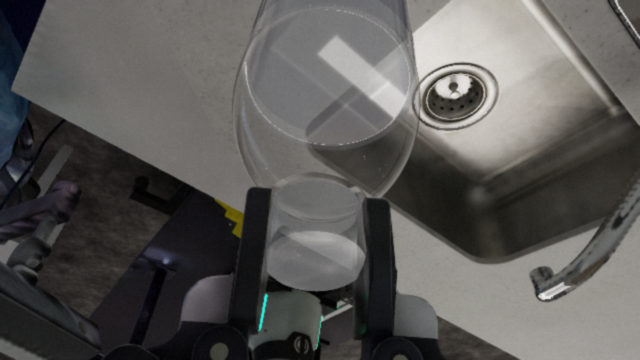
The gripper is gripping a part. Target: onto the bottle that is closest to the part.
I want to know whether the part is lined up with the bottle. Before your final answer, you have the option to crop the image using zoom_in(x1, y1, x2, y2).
zoom_in(230, 90, 430, 290)
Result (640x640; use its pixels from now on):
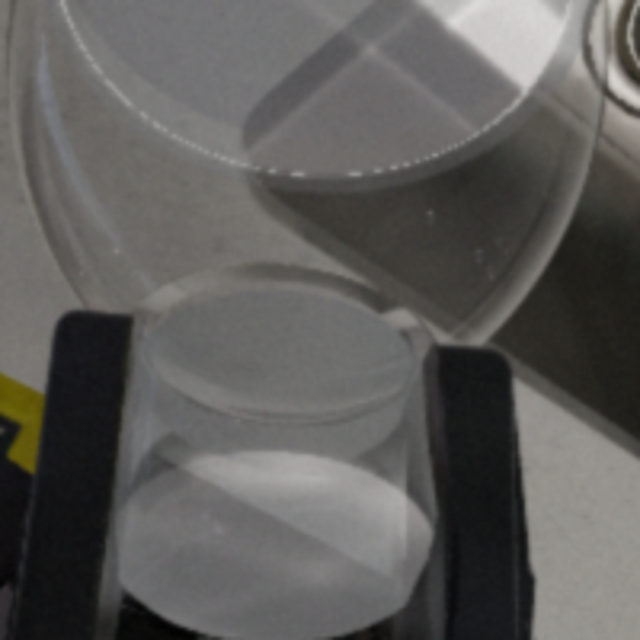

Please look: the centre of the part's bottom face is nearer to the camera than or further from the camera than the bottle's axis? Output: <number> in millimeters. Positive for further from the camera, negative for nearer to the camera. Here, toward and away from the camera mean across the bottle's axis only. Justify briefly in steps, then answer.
Leading end at (275, 401), bottle at (275, 392)
Gap along the axis ≈ 1.6 mm
Pushed straight on, it lands at (277, 388)
Its miss has a component of 4.8 px nearer to the camera
Scale that way ≈ 6.29 px/mm
Offset = 4.8 / 6.29 = 0.8 mm
Answer: -0.8

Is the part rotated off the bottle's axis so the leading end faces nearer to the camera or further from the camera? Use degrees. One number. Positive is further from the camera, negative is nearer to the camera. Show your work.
If it were straight, the part would be seen about 53° from end-on
It's seen about 48° from end-on
Its rear end leans 53 - 48 = 5° nearer to the camera, so its leading end points further from the camera
Answer: 5

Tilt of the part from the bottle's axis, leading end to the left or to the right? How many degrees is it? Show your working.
Leading end at (275, 401)
10 mm back along its center line: (273, 484)
If it were straight, that would be at (267, 488)
The difference has a component of 5.6 px to the right
At about 11.01 px/mm, that's 5.6 / 11.01 = 0.5 mm
Its rear end leans asin(0.5 / 10) = 3° that way, so its leading end points to the left
Answer: Left, 3 degrees

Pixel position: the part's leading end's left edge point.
(121, 392)

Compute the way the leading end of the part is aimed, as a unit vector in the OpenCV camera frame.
[0.01, -0.69, 0.72]

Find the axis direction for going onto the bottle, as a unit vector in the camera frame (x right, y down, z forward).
[0.07, -0.74, 0.67]

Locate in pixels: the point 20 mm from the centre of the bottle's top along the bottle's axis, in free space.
(258, 574)

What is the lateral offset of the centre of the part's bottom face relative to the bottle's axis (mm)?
0.8 mm
